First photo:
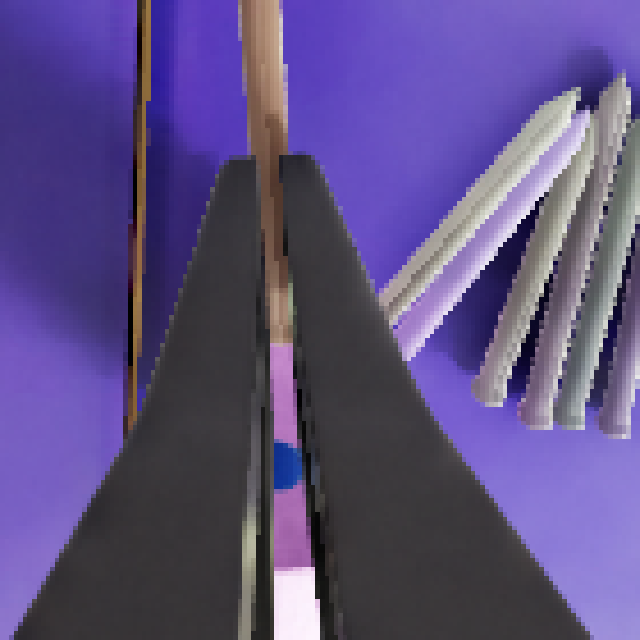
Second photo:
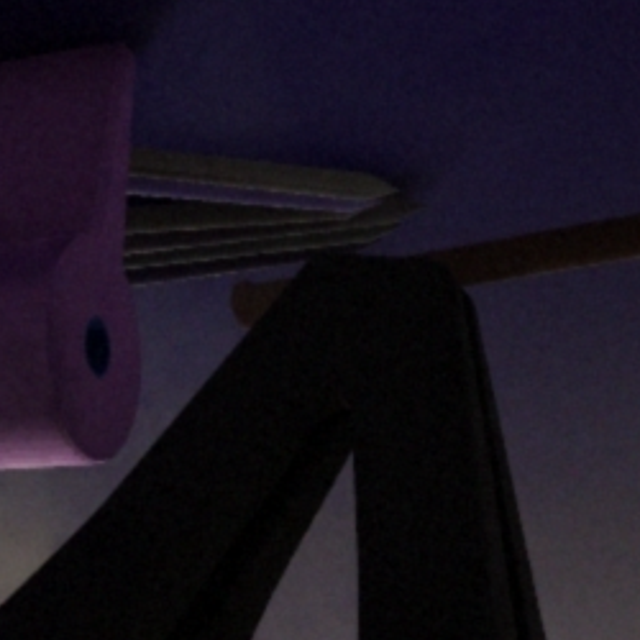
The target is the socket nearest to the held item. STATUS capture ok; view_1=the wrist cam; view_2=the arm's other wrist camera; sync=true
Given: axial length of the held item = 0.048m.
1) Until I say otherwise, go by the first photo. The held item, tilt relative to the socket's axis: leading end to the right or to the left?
Right

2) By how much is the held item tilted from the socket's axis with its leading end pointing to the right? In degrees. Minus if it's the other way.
8.5

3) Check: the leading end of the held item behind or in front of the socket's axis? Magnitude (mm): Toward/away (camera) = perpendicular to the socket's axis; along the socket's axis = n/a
Behind, 3 mm

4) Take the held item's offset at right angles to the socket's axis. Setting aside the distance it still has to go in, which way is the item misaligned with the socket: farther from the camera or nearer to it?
Farther

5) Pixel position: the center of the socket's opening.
[274, 464]

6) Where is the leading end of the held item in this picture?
[281, 329]

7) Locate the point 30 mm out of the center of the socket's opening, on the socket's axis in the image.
[303, 241]

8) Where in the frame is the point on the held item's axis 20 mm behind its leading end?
[270, 170]

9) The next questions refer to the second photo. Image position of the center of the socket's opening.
[97, 346]

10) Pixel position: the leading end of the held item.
[239, 305]

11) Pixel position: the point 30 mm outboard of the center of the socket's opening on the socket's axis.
[376, 322]

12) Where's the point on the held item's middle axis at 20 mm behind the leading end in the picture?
[426, 272]

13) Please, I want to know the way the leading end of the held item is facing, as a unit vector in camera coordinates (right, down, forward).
[-0.88, 0.19, 0.43]

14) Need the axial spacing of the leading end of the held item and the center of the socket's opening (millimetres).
16 mm

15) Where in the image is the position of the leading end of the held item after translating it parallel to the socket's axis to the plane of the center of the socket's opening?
[98, 319]

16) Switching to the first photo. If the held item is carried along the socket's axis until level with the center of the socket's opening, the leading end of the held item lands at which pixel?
[268, 440]
